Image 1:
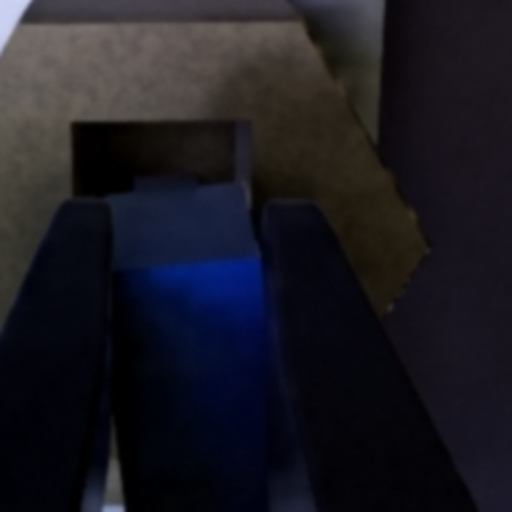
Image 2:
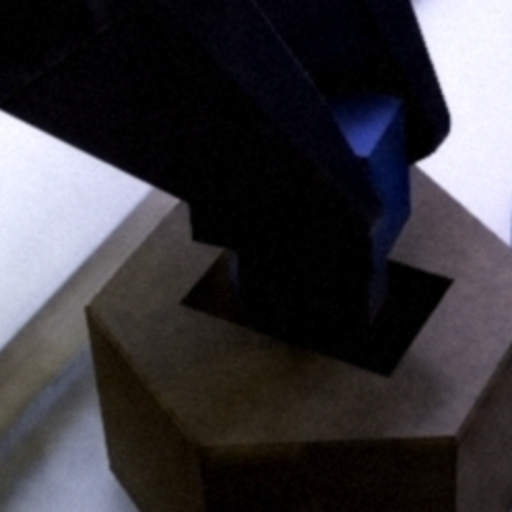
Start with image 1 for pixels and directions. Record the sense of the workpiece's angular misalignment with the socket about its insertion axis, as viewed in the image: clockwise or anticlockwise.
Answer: anticlockwise
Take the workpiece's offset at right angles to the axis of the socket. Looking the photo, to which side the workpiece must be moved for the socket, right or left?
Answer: Left
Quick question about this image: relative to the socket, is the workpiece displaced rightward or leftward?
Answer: It's displaced rightward.
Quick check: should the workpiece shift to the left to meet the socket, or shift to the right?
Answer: It should shift to the left.
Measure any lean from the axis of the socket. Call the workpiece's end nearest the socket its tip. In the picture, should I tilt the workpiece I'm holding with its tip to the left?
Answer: Yes
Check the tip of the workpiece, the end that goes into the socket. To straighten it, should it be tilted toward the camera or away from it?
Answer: Away from it
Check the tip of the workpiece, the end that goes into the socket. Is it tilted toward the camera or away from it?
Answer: Toward the camera
